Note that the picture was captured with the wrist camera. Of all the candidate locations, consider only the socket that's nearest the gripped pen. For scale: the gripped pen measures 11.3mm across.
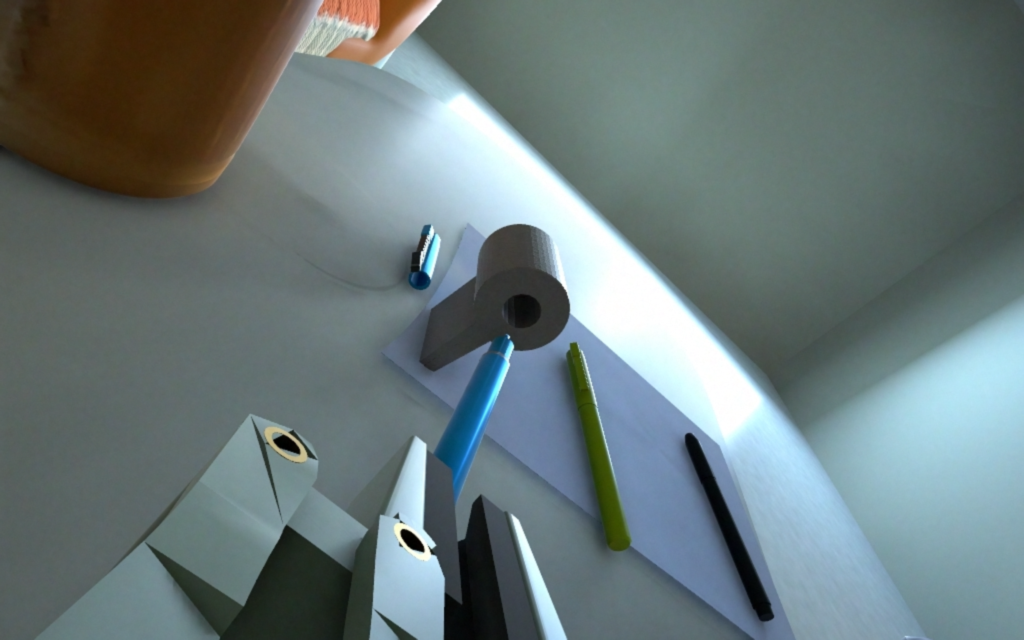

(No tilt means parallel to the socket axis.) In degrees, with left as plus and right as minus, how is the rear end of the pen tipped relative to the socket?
+12°
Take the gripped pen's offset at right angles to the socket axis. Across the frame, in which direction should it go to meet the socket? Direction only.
right
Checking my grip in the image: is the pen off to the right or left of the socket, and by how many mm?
Left, 6.3 mm
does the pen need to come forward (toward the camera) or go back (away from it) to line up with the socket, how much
forward, 3.9 mm
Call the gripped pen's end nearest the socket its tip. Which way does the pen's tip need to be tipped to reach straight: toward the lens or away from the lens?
Toward the lens, by 6°.
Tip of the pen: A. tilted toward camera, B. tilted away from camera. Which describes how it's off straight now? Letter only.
B
